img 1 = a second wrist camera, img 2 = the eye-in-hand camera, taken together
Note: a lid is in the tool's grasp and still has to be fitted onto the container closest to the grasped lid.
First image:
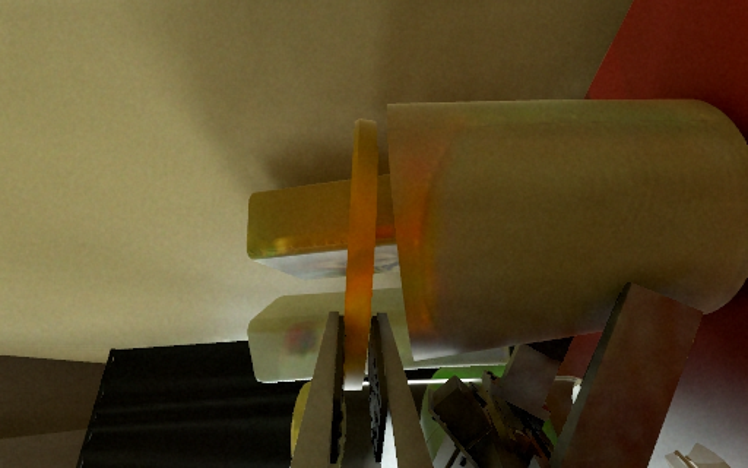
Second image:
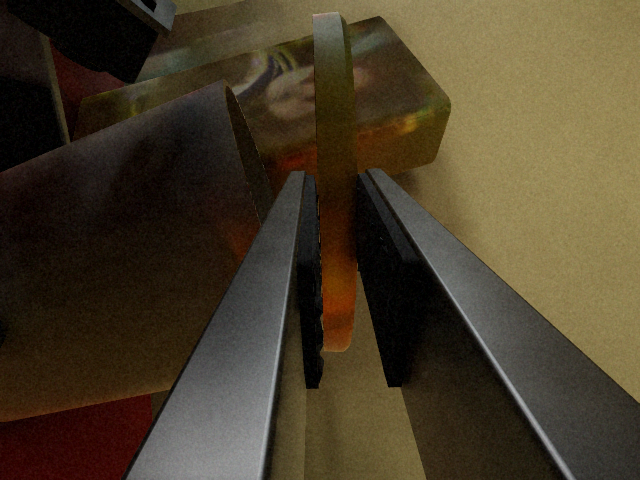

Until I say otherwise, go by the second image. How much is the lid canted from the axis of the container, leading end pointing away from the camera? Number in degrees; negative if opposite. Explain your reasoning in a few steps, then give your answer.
If it were straight, the lid would be seen about 94° from end-on
It's seen about 90° from end-on
Its tail end leans 94 - 90 = 4° toward the camera, so its leading end points away from the camera
So: +4

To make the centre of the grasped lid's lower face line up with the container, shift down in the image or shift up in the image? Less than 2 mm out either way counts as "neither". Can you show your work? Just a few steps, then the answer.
Leading end at (318, 207), container at (280, 233)
Gap along the axis ≈ 21.2 mm
Pushed straight on, it lands at (274, 220)
Its miss has a component of 14.2 px up in the image
Scale that way ≈ 2.14 px/mm
Offset = 14.2 / 2.14 = 6.6 mm
So: down

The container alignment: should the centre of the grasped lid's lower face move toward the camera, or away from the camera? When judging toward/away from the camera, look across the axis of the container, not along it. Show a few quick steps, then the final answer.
The second image: leading end at (318, 207), container at (280, 233)
The first image: leading end at (365, 256), container at (402, 235)
Let g be the gap along the axis, d the offset away from the second image's camera, and s the offset downward in the second image
s ≈ -6.7 mm
In the second image it looks 20.6 mm out along the axis: 1.0 g + 0.09 d = 20.6
In the first image it looks 9.2 mm across the axis (down is positive): -0.64 d - 0.77 s = 9.2
Solving: g = 21.2 mm, d = -6.3 mm
So: away

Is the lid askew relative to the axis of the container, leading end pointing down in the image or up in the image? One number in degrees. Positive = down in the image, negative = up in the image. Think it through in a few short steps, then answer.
Leading end at (318, 207)
10 mm back along its center line: (340, 206)
If it were straight, that would be at (339, 200)
The difference has a component of 5.6 px down in the image
At about 2.18 px/mm, that's 5.6 / 2.18 = 2.6 mm
Its tail end leans asin(2.6 / 10) = 15° that way, so its leading end points up in the image
So: -15
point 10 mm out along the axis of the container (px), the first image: (384, 237)
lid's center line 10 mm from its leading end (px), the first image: (347, 255)
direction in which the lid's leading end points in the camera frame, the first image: [1.00, 0.05, 0.07]
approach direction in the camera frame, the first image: [0.99, -0.11, -0.13]
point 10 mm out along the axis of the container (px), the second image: (299, 227)
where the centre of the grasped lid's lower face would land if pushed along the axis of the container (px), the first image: (404, 252)

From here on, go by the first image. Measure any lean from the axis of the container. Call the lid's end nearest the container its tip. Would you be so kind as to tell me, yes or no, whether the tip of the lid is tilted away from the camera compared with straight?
Yes
